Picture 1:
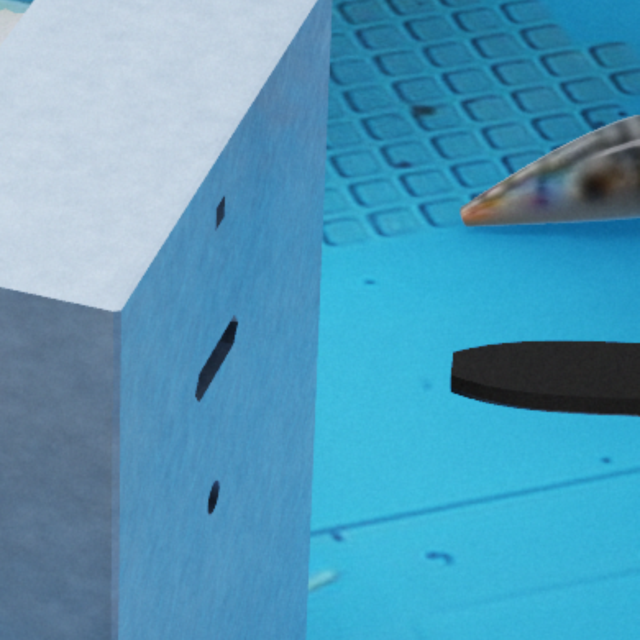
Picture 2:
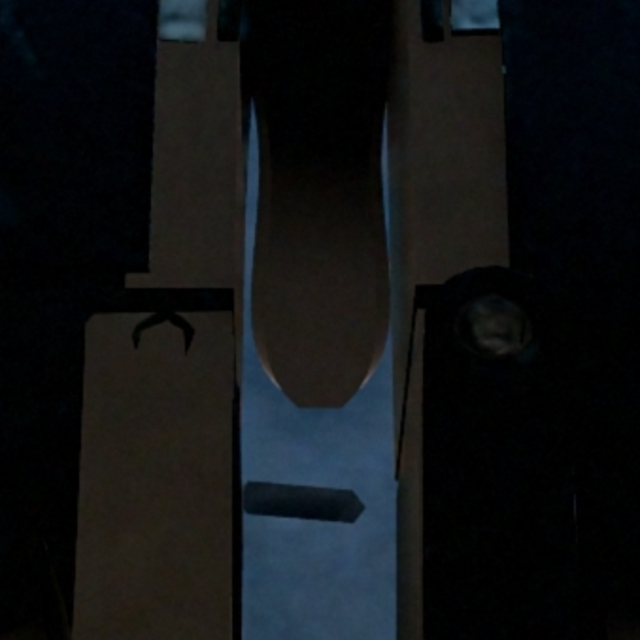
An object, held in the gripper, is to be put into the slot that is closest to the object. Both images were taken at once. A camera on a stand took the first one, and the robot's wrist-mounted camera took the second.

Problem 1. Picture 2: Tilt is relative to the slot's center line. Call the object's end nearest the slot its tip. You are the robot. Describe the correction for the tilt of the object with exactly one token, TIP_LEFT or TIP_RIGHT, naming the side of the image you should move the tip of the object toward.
TIP_LEFT
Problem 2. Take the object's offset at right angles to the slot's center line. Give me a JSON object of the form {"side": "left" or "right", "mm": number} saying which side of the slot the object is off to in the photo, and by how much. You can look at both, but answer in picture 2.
{"side": "left", "mm": 2.2}
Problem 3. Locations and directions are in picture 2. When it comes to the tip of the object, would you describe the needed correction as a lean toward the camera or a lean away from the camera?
Toward
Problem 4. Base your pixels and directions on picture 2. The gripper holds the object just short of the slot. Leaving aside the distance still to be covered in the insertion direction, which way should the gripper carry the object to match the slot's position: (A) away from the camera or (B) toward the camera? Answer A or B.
A
